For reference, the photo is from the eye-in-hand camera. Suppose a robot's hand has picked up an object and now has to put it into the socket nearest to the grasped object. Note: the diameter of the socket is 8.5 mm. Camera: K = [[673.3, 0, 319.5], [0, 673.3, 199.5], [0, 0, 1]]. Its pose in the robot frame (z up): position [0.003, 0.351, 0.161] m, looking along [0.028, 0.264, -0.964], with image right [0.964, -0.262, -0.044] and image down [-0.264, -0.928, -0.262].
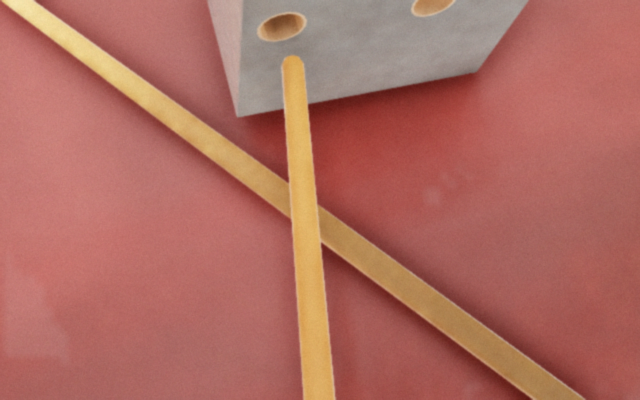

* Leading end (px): (292, 59)
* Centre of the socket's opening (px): (281, 27)
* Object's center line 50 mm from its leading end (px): (313, 321)
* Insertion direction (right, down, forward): [-0.26, -0.93, 0.26]
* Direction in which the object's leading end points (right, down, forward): [-0.08, -0.96, 0.27]
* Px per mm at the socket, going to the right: 5.3
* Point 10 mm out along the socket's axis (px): (295, 73)
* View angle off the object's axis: 63 deg
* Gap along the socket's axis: 5.3 mm
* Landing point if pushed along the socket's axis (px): (285, 35)
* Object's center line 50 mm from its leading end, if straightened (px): (364, 311)
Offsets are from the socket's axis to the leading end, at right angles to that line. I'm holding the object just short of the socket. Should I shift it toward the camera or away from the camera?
I should shift it toward the camera.
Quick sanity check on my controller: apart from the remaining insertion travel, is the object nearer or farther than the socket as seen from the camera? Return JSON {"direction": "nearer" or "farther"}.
{"direction": "farther"}
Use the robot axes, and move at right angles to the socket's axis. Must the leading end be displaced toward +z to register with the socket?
Yes
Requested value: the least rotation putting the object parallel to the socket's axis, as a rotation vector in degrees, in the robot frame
[0, 0, 10]
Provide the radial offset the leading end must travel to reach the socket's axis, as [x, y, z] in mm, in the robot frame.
[-0.3, 0.0, 3.4]
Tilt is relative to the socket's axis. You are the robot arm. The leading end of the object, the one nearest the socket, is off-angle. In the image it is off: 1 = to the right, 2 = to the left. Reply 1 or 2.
1
